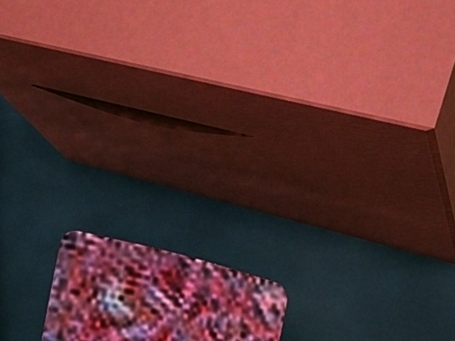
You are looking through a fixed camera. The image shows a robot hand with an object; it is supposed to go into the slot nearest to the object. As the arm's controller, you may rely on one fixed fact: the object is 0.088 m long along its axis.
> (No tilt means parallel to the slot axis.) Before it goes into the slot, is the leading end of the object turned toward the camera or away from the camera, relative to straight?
toward
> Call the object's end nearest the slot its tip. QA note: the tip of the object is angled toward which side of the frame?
Left
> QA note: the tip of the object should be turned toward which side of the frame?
Right
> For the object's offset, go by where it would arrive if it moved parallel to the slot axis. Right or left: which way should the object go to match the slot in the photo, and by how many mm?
Left, 18.7 mm
